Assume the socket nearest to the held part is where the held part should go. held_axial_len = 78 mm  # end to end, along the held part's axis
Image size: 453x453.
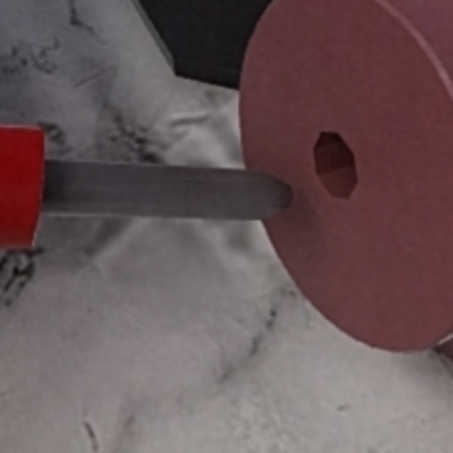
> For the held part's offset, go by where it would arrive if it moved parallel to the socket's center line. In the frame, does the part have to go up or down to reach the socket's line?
It has to go up in the frame.

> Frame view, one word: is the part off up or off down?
down

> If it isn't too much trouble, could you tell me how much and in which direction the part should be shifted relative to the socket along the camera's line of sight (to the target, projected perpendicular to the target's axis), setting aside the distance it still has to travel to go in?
6.8 mm toward the camera

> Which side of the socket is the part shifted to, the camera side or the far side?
The far side, 6.8 mm.

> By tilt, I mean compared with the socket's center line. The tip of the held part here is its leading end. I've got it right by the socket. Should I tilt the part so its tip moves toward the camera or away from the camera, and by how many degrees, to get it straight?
Tip away from the camera, 6°

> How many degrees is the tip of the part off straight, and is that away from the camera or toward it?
6°, toward the camera

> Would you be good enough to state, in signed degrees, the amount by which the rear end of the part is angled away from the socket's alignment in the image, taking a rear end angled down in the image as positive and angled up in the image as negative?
-17°
